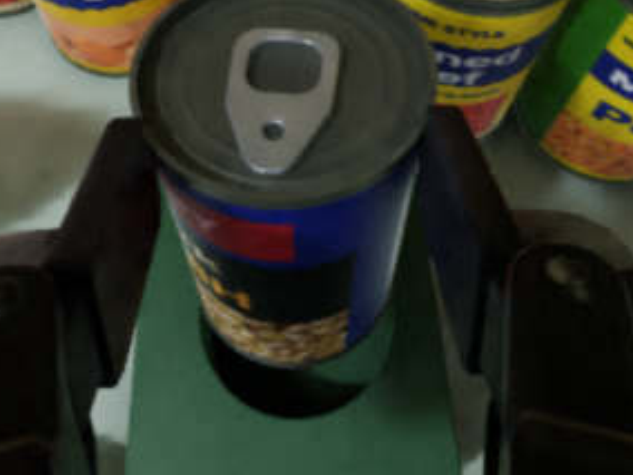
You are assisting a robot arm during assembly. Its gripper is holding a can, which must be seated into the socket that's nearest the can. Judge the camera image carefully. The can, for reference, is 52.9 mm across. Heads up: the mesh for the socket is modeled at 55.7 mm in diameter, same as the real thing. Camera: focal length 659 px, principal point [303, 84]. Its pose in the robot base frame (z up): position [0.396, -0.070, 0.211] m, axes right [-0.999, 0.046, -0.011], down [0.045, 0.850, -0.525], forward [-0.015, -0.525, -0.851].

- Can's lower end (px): [295, 265]
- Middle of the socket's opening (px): [296, 310]
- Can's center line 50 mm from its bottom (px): [289, 165]
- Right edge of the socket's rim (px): [393, 310]
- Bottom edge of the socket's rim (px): [295, 419]
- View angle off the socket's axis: 13°
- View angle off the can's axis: 24°
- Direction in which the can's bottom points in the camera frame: [0.02, 0.63, 0.77]
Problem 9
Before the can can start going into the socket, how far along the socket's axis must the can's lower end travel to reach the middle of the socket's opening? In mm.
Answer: Unclear from nearly end-on: about 10 to 31 mm. A look from the side would help.
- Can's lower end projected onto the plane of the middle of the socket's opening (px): [296, 284]
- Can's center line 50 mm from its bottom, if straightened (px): [289, 194]
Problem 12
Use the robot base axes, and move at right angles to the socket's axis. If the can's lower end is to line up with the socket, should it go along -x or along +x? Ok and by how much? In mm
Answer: +x, 0.3 mm
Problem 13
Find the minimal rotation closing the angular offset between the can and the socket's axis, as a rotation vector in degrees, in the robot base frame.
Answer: [-8, 0, 0]
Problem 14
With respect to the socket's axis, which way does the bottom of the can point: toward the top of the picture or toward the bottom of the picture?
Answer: Down
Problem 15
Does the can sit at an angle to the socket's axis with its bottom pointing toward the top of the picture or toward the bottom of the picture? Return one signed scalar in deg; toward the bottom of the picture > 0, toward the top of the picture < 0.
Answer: 8
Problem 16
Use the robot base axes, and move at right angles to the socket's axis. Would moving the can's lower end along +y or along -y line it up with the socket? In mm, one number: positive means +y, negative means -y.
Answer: 7.4
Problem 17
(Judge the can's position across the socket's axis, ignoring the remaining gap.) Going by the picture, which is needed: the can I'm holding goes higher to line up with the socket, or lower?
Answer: lower
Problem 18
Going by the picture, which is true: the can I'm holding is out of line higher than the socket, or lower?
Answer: higher
